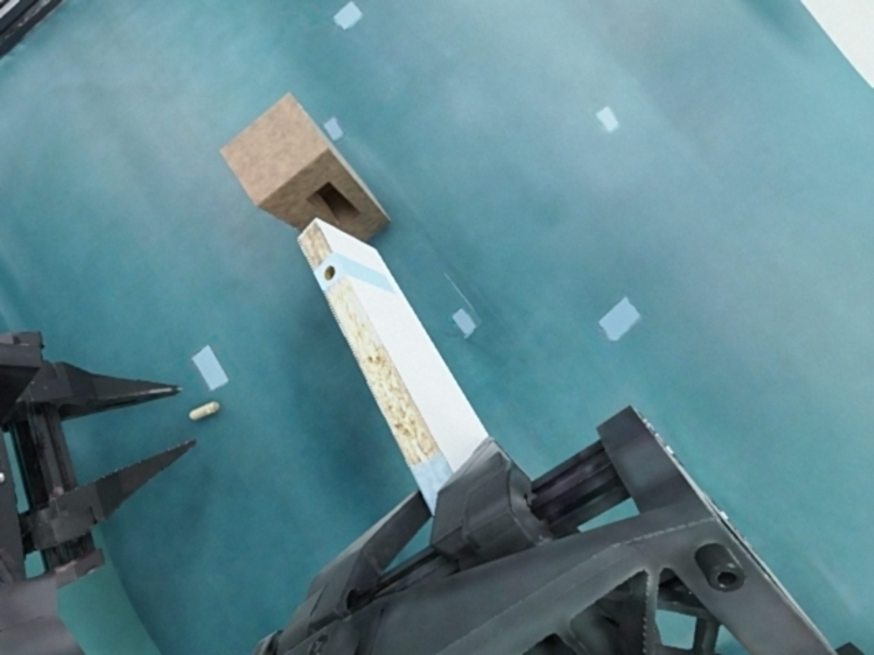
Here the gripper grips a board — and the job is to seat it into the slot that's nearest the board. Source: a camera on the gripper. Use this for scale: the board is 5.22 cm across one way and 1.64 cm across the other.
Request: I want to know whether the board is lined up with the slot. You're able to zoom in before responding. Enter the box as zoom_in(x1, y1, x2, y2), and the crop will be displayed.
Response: zoom_in(190, 130, 590, 530)
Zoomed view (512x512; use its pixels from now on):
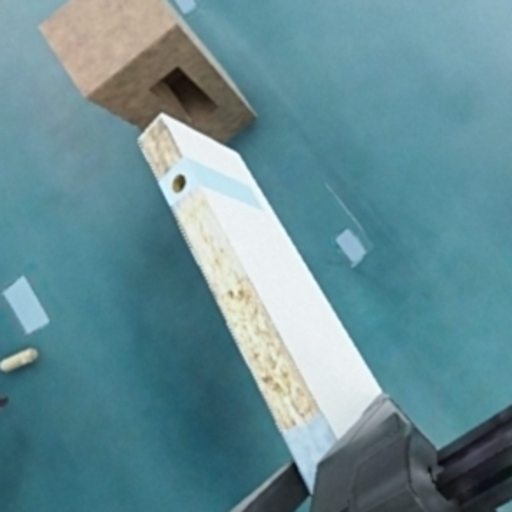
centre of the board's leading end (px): [192, 147]

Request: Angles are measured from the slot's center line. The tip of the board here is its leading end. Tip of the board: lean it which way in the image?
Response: Left

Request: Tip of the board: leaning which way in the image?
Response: Right
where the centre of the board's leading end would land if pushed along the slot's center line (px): [161, 101]

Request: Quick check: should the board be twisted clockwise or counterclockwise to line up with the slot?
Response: clockwise
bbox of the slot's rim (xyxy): [147, 65, 219, 125]
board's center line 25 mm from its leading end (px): [213, 185]

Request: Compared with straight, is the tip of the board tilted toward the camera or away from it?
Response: The tip is tilted 16.4° away from the camera.

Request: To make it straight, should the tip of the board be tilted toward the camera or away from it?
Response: The tip should be tilted 16.4° toward the camera.
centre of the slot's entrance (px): [187, 99]

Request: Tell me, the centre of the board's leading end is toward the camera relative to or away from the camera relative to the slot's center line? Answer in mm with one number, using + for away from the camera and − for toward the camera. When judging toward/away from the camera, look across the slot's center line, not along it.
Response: -11.0

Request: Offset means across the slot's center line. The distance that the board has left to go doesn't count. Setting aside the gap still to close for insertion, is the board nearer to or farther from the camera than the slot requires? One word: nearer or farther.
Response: nearer
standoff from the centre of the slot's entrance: 28.4 mm
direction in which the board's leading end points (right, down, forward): [-0.49, -0.78, 0.40]
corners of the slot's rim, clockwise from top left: [147, 89], [177, 65], [219, 106], [195, 125]
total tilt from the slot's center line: 16.8°
